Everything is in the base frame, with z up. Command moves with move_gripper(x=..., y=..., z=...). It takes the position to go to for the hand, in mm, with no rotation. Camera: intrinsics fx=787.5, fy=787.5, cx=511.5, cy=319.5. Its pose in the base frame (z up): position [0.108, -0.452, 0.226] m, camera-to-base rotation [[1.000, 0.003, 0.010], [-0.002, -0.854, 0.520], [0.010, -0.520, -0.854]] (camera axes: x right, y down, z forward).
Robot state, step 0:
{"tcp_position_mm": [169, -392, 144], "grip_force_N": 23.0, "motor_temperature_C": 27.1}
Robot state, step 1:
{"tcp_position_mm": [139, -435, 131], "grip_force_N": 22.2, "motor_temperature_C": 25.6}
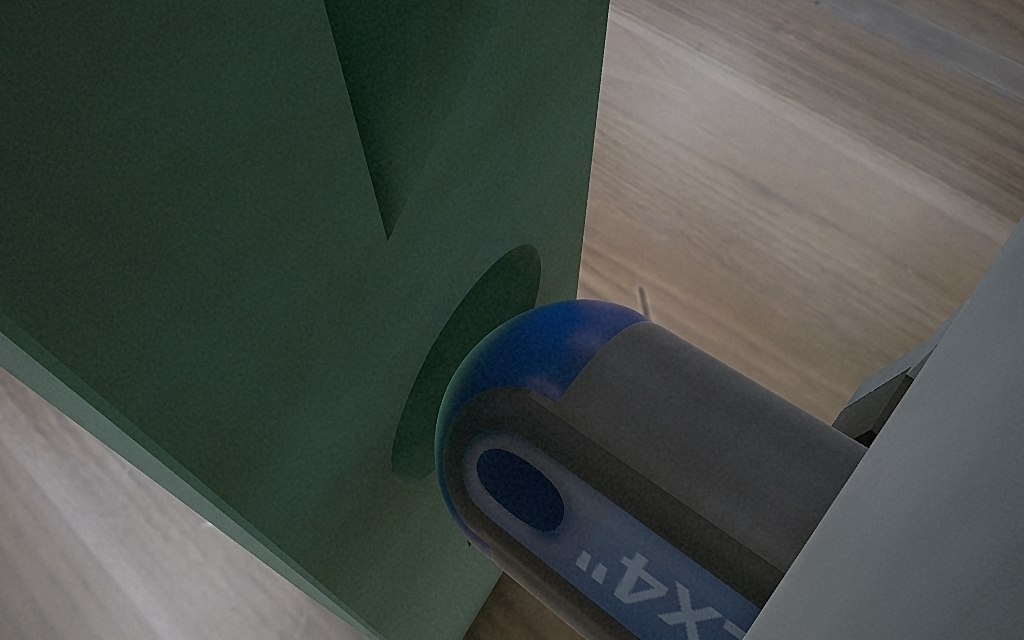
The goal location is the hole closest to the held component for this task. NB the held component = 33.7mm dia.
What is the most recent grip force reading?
22.2 N
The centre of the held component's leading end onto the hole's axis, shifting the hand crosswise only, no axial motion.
move_gripper(x=139, y=-434, z=130)
